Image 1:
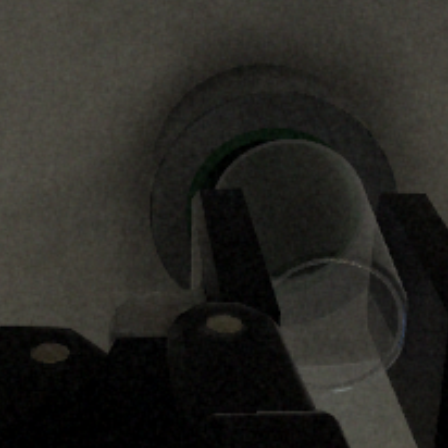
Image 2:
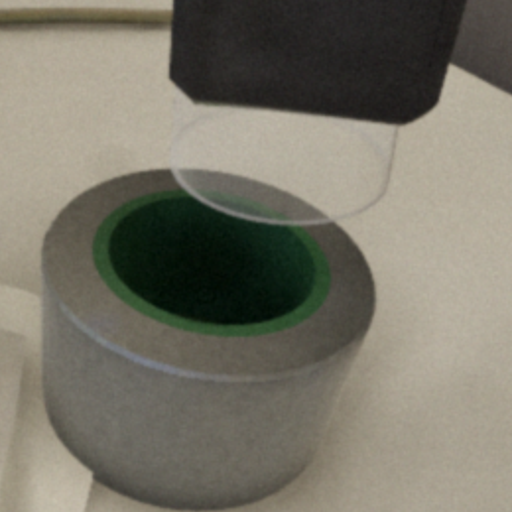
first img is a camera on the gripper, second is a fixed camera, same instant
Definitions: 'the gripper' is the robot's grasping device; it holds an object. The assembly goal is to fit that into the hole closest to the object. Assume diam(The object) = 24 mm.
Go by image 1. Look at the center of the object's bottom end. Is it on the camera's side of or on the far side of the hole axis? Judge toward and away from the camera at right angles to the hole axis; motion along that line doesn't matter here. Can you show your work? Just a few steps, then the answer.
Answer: Image 1: leading end at [287, 211], hole at [273, 213]
Image 2: leading end at [280, 159], hole at [213, 253]
Let g be the gap along the axis, d the offset away from image 1's camera, and s the offset to the right in image 1
s ≈ 2.1 mm
In image 1 it looks 0.4 mm out along the axis: 0.32 g + 0.95 d - 0.02 s = 0.4
In image 2 it looks 11.6 mm out along the axis: 0.81 g - 0.24 d - 0.53 s = 11.6
Solving: g = 14.4 mm, d = -4.4 mm
So: Camera's side
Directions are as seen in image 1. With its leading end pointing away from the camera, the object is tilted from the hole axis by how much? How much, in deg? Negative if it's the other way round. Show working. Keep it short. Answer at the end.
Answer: If it were straight, the object would be seen about 19° from end-on
It's seen about 27° from end-on
Its back end leans 27 - 19 = 8° away from the camera, so its leading end points towards the camera
So: -8
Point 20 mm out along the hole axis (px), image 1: [285, 254]
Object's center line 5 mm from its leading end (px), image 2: [285, 120]
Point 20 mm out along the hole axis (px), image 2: [247, 104]
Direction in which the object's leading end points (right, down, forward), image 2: [-0.14, 0.62, 0.77]
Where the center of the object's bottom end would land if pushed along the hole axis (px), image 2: [253, 262]
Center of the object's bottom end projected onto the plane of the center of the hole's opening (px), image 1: [278, 185]
